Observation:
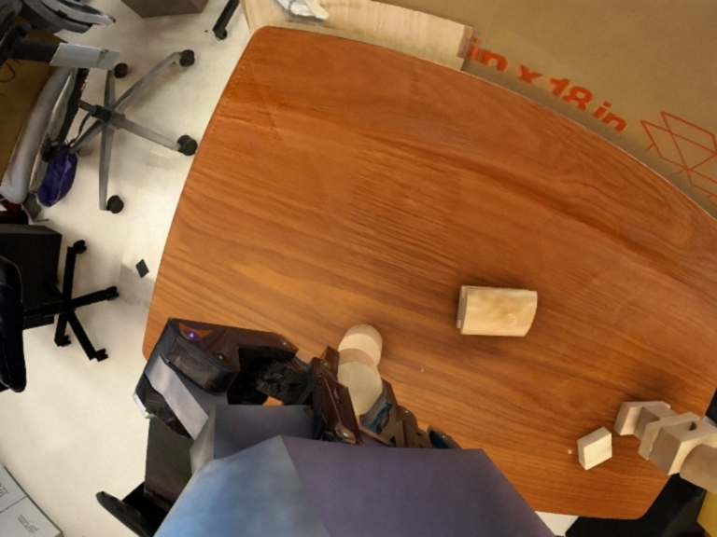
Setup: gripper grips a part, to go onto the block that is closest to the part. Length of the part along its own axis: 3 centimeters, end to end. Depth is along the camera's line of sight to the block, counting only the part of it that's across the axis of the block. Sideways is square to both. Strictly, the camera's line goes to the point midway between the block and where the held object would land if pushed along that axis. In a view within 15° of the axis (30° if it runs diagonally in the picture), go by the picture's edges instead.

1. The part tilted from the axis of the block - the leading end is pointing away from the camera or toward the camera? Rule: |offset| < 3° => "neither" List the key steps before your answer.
Leading end at [351, 372]
30 mm back along its center line: [352, 390]
If it were straight, that would be at [342, 392]
The difference has a component of 5.7 px toward the camera
At about 1.87 px/mm, that's 5.7 / 1.87 = 3.0 mm
Its tail end leans asin(3.0 / 30) = 6° that way, so its leading end points away from the camera
Final answer: Away

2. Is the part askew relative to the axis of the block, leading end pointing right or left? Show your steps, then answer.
Leading end at [351, 372]
30 mm back along its center line: [352, 390]
If it were straight, that would be at [342, 392]
The difference has a component of 8.1 px right
At about 2.09 px/mm, that's 8.1 / 2.09 = 3.9 mm
Its tail end leans asin(3.9 / 30) = 7° that way, so its leading end points left
Final answer: Left

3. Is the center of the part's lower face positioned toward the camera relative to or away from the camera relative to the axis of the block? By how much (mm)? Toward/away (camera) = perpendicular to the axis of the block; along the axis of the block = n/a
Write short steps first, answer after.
Leading end at [351, 372], block at [358, 354]
Gap along the axis ≈ 35.6 mm
Pushed straight on, it lands at [358, 354]
Its miss has a component of 0.2 px away from the camera
Scale that way ≈ 1.42 px/mm
Offset = 0.2 / 1.42 = 0.1 mm
Final answer: 0.1 mm away

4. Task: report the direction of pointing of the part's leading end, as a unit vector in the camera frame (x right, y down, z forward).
[-0.04, 0.01, 1.00]
